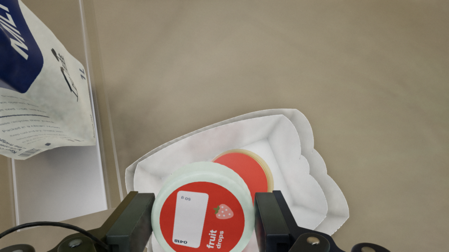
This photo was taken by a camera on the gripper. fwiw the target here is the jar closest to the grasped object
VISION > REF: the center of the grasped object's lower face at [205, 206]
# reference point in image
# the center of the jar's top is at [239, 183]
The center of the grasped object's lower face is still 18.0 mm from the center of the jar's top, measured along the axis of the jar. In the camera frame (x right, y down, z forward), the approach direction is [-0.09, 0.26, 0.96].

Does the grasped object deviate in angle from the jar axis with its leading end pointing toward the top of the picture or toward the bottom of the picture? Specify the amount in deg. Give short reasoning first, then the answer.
Leading end at [205, 206]
10 mm back along its center line: [203, 214]
If it were straight, that would be at [205, 206]
The difference has a component of 8.0 px toward the bottom of the picture
At about 1.9 px/mm, that's 8.0 / 1.9 = 4.2 mm
Its back end leans asin(4.2 / 10) = 25° that way, so its leading end points toward the top of the picture
Answer: Up, 25°

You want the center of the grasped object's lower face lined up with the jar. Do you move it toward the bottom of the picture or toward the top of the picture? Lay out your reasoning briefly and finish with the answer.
Leading end at [205, 206], jar at [239, 183]
Gap along the axis ≈ 18.0 mm
Pushed straight on, it lands at [204, 205]
Its miss has a component of 22.2 px toward the bottom of the picture
Scale that way ≈ 1.57 px/mm
Offset = 22.2 / 1.57 = 14.1 mm
Answer: Up

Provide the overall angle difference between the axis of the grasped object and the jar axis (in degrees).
26°
